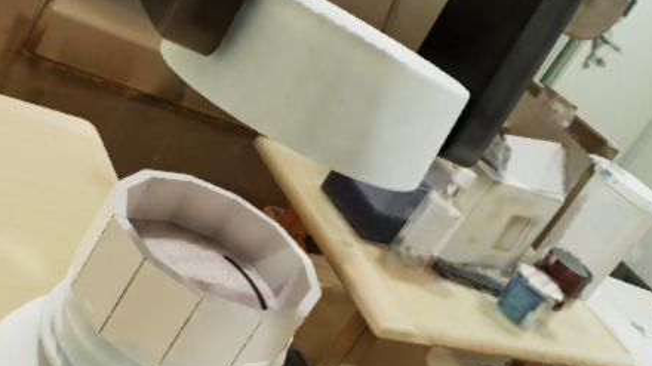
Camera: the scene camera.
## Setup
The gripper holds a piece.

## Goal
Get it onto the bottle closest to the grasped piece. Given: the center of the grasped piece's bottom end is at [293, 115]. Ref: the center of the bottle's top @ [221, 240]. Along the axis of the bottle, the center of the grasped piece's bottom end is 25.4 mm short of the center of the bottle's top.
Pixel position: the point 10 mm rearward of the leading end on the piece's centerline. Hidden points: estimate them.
[324, 59]
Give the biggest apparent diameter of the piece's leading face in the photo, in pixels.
292
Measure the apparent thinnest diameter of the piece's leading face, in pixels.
56
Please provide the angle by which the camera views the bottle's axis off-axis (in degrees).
64
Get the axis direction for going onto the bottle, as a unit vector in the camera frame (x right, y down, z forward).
[-0.55, 0.80, 0.24]
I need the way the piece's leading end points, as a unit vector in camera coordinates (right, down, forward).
[-0.50, 0.85, 0.16]
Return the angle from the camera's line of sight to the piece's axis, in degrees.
79
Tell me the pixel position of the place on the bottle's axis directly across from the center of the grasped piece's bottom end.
[301, 115]
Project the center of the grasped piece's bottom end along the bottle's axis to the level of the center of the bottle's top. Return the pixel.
[212, 242]
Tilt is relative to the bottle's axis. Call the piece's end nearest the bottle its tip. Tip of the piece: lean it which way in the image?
Left
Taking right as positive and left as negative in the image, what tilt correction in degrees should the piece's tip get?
-3°
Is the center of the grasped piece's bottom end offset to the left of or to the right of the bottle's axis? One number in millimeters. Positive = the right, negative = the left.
-1.1
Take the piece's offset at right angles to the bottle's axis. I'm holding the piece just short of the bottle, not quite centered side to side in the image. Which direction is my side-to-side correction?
Rightward.
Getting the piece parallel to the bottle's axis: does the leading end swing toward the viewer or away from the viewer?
Away
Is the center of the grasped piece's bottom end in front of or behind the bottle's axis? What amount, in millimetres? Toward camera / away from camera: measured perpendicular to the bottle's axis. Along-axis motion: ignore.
2.3 mm in front
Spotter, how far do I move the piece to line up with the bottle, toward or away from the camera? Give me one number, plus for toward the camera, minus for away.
-2.3 mm
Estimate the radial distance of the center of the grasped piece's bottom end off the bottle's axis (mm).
2.5
